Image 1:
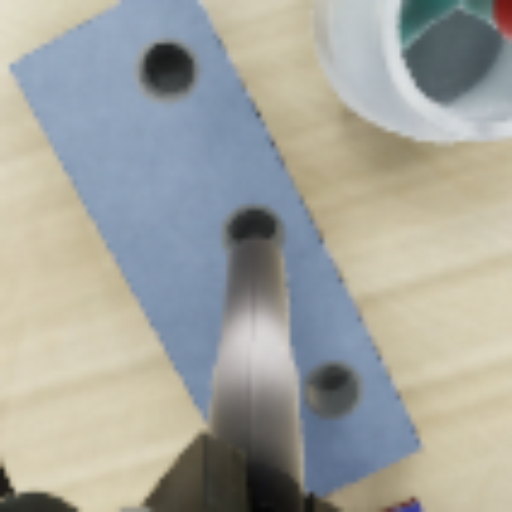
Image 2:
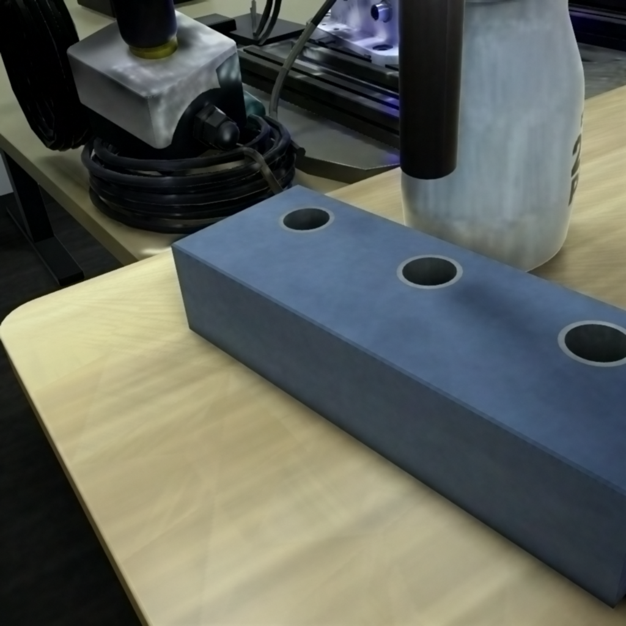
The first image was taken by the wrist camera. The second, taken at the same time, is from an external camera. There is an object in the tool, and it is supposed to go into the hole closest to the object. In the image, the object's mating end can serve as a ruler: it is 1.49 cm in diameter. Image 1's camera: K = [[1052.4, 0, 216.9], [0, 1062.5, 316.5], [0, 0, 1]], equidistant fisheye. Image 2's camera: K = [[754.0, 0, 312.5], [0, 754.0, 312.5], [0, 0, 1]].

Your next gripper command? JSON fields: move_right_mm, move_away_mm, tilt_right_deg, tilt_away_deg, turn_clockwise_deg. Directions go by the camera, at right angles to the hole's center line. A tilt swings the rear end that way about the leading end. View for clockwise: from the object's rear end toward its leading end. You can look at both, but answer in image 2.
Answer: {"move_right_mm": 0.2, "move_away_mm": 0.1, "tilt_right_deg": -1, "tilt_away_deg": 7, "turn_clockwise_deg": 0}
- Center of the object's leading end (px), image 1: (255, 263)
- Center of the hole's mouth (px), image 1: (253, 235)
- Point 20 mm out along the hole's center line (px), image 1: (255, 252)
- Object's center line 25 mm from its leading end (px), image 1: (255, 301)
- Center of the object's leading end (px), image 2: (428, 165)
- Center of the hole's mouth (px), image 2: (429, 271)
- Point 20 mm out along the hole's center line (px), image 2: (429, 208)
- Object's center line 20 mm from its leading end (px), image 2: (429, 94)
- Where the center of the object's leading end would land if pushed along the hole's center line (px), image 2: (428, 271)
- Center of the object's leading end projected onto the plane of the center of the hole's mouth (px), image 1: (252, 235)
